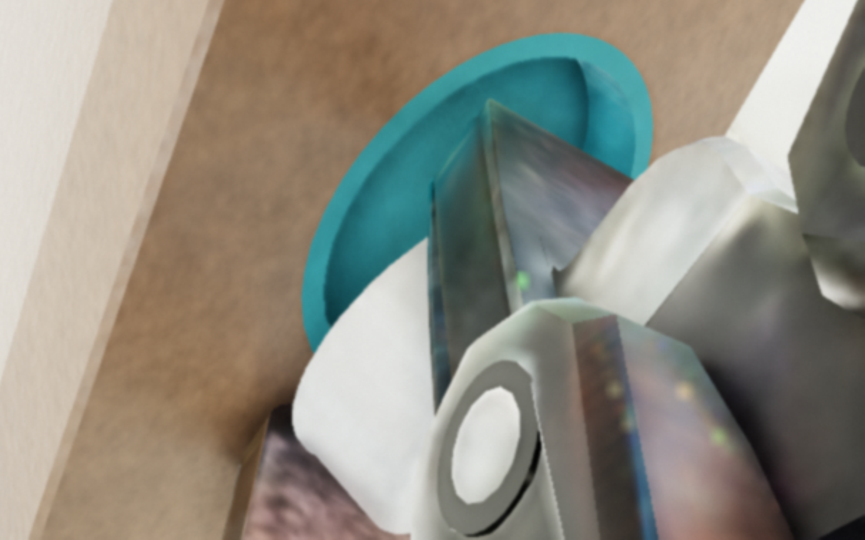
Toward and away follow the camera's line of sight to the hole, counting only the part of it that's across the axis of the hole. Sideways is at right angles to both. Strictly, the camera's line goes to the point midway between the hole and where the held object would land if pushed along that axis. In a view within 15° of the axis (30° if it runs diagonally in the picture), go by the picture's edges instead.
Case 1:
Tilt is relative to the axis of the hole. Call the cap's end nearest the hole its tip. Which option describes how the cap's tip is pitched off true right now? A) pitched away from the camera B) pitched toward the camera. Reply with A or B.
B
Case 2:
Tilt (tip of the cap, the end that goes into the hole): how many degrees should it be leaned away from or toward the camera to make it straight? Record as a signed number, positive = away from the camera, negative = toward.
12°
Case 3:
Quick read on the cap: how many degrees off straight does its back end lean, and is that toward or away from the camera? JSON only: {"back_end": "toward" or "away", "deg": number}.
{"back_end": "away", "deg": 12}
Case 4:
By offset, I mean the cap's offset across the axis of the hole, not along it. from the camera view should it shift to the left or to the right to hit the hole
to the right
